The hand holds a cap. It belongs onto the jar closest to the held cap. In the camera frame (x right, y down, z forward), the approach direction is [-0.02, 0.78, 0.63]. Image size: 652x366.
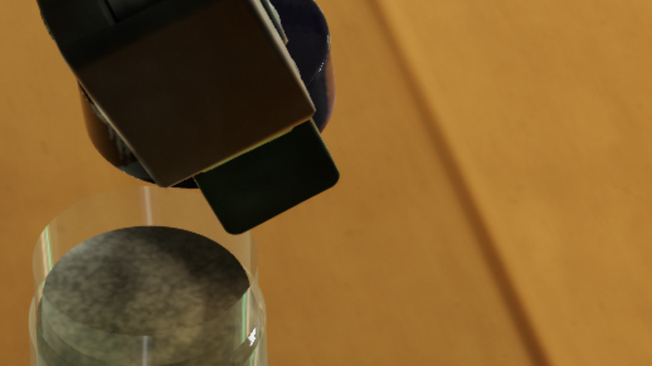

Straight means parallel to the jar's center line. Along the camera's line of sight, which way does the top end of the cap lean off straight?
Toward the camera

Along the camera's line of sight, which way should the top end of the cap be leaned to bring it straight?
Away from the camera

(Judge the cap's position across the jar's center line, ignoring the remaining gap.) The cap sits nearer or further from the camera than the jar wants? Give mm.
Further, 19.5 mm.

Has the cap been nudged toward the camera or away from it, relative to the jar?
Away from it

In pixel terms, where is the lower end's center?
(210, 100)

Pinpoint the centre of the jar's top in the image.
(146, 294)

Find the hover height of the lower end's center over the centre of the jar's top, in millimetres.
27.6 mm

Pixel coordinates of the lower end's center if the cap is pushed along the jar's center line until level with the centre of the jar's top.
(212, 219)

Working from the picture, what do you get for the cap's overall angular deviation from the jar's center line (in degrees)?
7°
